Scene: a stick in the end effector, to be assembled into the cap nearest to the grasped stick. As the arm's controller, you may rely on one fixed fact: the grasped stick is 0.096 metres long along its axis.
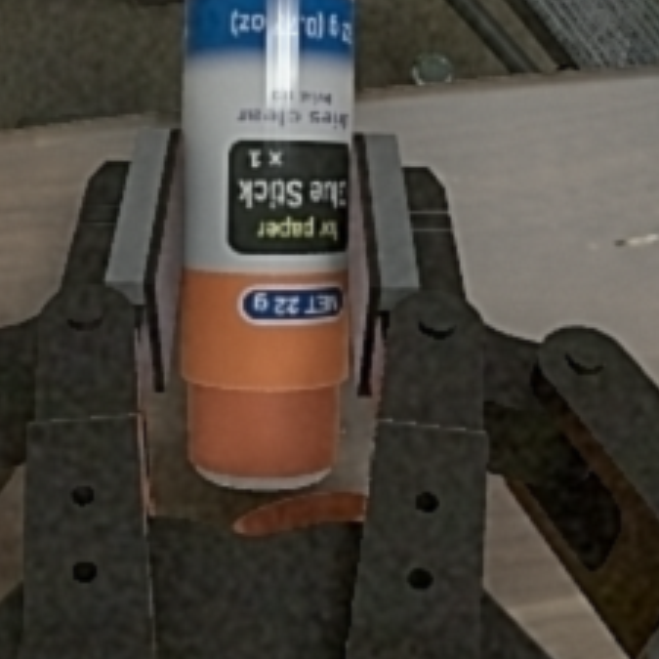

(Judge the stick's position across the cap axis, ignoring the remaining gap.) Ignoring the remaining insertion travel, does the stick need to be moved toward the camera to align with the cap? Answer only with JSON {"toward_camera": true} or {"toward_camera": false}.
{"toward_camera": false}
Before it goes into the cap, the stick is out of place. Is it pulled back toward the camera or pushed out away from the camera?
Pulled back
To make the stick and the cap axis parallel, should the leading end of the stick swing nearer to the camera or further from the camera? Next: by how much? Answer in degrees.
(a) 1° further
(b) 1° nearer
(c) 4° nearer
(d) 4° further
c
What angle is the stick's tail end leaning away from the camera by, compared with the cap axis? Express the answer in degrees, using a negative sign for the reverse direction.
-4
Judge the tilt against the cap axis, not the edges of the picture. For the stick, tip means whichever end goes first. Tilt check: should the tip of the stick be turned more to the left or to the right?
right
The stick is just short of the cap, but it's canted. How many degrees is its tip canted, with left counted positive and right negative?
+11°
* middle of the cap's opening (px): [305, 513]
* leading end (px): [263, 471]
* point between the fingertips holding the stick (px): [266, 201]
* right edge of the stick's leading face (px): [330, 470]
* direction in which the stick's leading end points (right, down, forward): [-0.01, 1.00, 0.05]
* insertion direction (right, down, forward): [0.19, 0.98, 0.00]
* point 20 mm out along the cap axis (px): [285, 410]
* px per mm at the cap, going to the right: 5.4
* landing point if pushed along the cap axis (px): [278, 546]
